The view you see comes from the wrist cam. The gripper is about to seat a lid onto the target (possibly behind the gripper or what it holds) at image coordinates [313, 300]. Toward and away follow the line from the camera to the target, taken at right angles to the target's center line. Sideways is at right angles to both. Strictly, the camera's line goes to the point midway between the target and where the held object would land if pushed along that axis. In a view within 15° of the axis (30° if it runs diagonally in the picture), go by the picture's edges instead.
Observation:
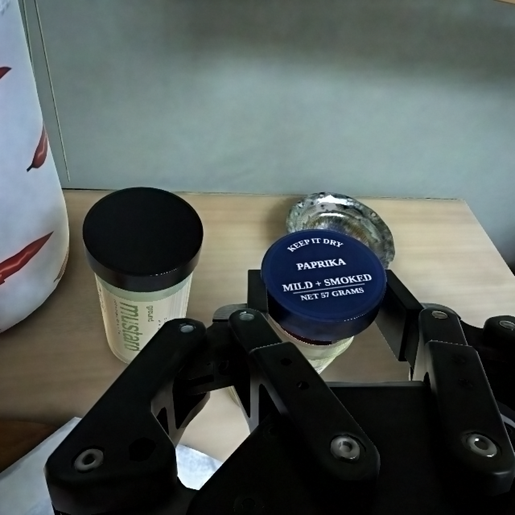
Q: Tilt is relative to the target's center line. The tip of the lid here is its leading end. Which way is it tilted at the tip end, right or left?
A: right
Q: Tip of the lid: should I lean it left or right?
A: Left.
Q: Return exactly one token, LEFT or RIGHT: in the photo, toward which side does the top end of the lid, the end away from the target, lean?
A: LEFT
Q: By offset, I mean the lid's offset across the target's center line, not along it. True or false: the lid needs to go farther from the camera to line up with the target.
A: False
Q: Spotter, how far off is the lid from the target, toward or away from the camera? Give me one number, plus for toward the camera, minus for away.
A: -0.9 mm
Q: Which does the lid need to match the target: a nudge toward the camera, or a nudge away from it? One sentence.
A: It needs a nudge toward the camera.
